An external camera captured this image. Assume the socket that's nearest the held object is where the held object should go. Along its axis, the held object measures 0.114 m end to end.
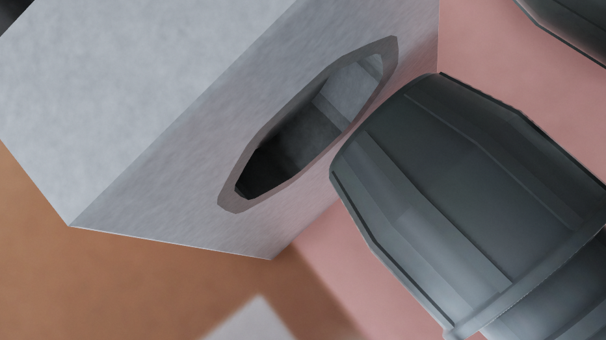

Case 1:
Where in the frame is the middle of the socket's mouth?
(310, 131)

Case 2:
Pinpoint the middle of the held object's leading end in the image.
(380, 125)

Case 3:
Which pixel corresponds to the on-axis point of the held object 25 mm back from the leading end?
(460, 202)

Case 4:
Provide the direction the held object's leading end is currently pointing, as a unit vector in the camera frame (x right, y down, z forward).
[-0.63, -0.71, 0.31]

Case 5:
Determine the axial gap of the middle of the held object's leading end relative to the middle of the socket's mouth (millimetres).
5.6

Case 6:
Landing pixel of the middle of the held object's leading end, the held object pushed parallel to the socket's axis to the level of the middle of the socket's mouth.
(363, 108)

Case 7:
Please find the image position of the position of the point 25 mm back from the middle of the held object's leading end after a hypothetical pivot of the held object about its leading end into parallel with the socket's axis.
(460, 202)

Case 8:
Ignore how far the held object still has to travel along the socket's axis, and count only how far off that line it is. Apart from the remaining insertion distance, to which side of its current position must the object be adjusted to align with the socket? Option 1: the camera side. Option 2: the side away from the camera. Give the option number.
1

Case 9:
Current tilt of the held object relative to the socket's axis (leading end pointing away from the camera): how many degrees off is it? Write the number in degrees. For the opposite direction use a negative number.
-1

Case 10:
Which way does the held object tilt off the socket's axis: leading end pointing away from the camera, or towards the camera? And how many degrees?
1° towards
